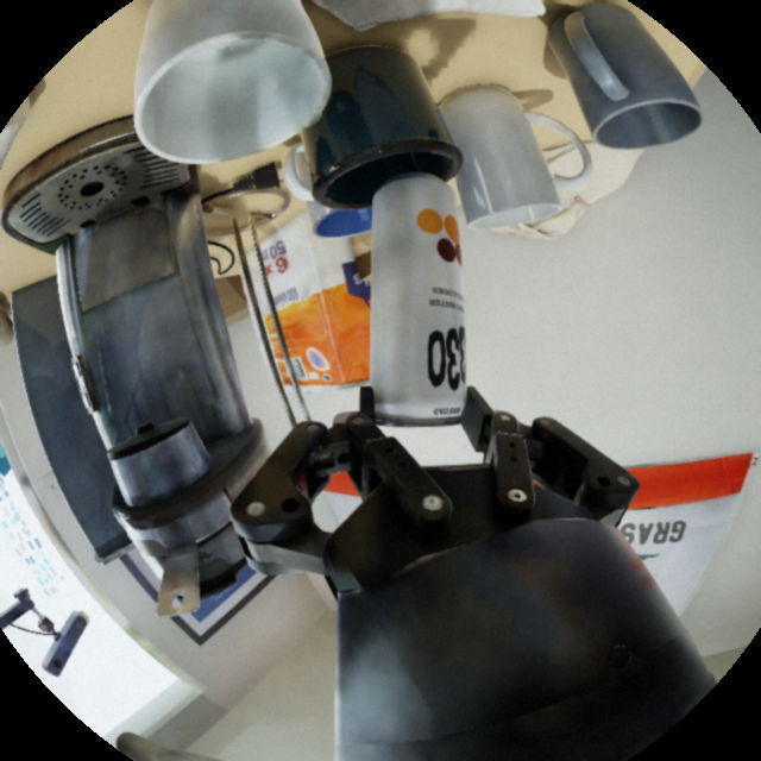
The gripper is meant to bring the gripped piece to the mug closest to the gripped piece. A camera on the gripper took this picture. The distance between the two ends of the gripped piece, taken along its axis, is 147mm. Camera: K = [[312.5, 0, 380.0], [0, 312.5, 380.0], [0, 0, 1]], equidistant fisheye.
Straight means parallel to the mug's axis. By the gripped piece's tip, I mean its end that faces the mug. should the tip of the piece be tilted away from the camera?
no

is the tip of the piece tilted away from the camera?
yes

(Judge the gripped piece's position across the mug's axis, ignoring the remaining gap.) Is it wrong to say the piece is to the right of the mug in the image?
No

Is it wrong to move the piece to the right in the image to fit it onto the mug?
Yes

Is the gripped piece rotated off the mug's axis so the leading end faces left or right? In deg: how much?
Right, 10.7°

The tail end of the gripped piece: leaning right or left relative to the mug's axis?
Left

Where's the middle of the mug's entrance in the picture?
(389, 182)

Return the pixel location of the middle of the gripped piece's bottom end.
(413, 192)

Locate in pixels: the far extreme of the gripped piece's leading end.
(416, 211)

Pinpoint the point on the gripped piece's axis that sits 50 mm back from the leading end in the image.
(417, 258)

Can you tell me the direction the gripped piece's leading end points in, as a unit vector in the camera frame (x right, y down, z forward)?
[-0.01, -1.00, 0.06]

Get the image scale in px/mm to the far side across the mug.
0.5

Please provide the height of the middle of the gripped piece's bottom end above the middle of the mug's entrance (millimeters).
12 mm

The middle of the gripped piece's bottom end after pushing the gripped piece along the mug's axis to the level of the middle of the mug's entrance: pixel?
(408, 177)

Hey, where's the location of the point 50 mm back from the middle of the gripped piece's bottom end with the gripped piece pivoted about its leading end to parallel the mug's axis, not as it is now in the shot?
(434, 262)

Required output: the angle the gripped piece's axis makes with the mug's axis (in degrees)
22.3°
